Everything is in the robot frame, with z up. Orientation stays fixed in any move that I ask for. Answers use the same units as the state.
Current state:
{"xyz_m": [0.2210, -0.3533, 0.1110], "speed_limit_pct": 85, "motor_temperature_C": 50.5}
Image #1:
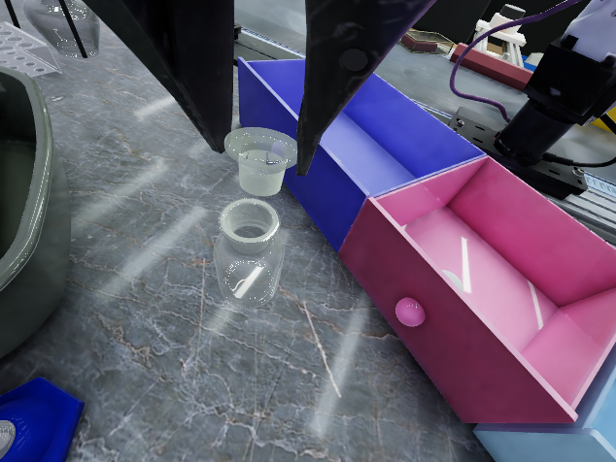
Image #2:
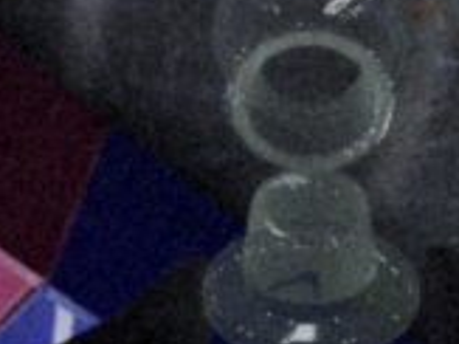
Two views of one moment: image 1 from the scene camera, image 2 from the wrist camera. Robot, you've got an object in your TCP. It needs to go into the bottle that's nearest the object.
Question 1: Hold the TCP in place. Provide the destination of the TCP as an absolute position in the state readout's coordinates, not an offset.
[0.2210, -0.3533, 0.1110]
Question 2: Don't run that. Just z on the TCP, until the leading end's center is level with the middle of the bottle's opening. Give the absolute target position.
[0.2210, -0.3533, 0.0977]
